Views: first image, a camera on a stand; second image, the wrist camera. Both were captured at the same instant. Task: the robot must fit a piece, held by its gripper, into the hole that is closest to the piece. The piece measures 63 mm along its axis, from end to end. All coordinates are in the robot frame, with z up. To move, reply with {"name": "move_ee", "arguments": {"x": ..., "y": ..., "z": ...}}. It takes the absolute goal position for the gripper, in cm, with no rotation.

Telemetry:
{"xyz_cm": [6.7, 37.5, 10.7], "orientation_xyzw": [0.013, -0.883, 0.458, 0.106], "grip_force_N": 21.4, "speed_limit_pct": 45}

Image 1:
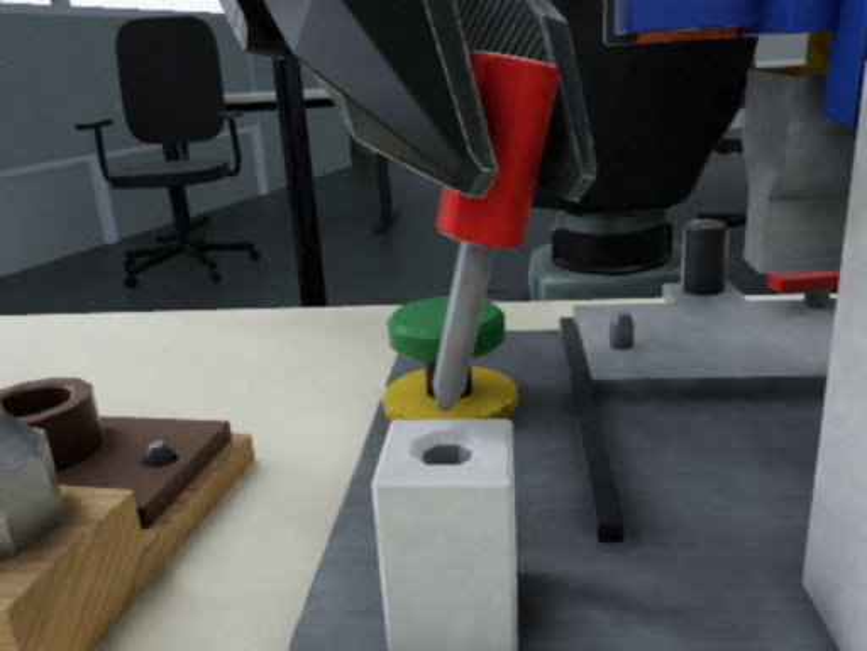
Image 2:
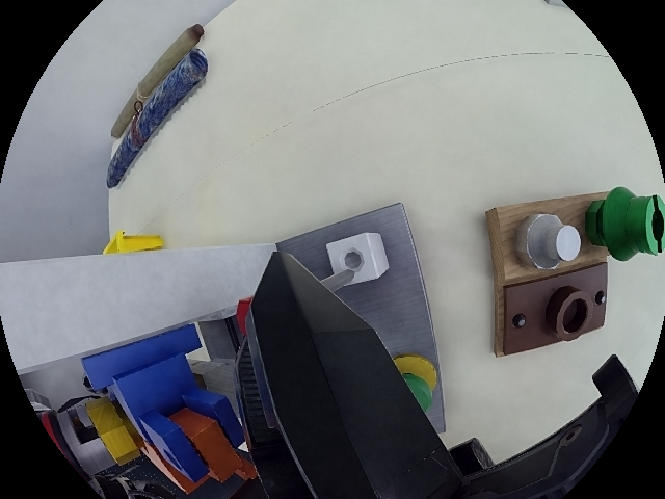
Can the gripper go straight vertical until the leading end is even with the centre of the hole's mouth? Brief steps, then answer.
Now at [6.7, 37.5, 10.7]
Move by [0.0, 0.0, -0.5]
x: 6.7 + 0.0 = 6.7
y: 37.5 + 0.0 = 37.5
z: 10.7 - 0.5 = 10.2
Answer: {"name": "move_ee", "arguments": {"x": 6.7, "y": 37.5, "z": 10.2}}
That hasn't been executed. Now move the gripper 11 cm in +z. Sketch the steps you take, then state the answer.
Now at [6.7, 37.5, 10.7]
Move by [0.0, 0.0, 11.0]
x: 6.7 + 0.0 = 6.7
y: 37.5 + 0.0 = 37.5
z: 10.7 + 11.0 = 21.7
Answer: {"name": "move_ee", "arguments": {"x": 6.7, "y": 37.5, "z": 21.7}}
